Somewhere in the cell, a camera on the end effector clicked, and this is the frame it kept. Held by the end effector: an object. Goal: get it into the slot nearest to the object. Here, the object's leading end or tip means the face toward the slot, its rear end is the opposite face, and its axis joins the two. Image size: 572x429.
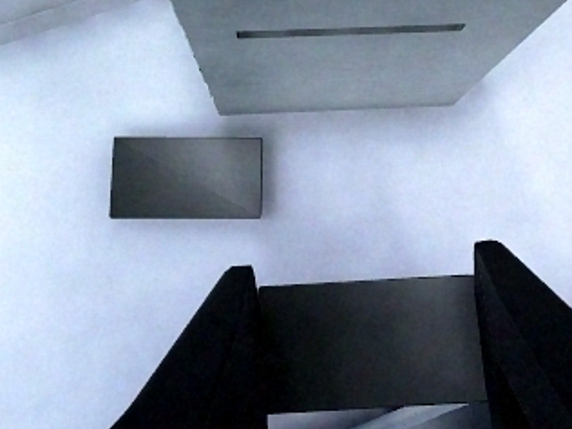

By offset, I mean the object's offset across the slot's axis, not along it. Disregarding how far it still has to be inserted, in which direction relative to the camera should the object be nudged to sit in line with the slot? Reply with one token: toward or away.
toward
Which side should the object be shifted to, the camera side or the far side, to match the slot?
The camera side, 6.2 mm.
